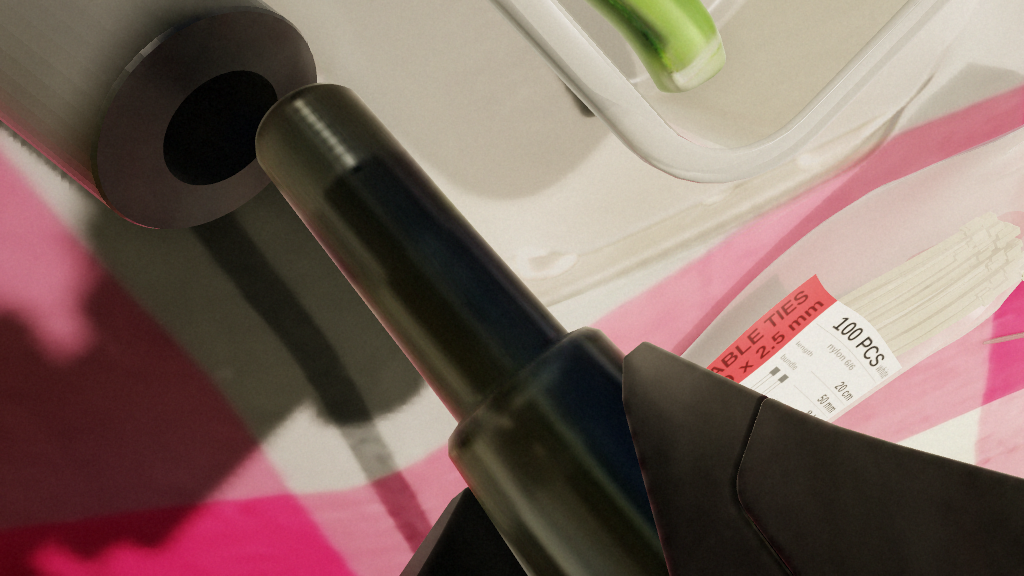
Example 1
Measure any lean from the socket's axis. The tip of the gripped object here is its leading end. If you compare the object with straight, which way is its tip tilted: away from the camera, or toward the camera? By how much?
Away from the camera, 8.3 degrees
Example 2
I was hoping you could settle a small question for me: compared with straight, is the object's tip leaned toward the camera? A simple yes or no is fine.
No
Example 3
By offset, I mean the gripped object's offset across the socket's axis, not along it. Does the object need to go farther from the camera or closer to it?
Closer to the camera, by 5 mm.
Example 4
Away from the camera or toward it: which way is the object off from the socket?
away
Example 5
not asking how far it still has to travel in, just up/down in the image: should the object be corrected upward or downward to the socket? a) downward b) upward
a
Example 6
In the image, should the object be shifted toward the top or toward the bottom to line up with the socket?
Toward the bottom
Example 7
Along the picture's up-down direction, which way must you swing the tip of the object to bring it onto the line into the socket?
Downward
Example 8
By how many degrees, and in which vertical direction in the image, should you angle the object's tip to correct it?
11.8° down
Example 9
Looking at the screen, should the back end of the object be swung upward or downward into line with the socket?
upward
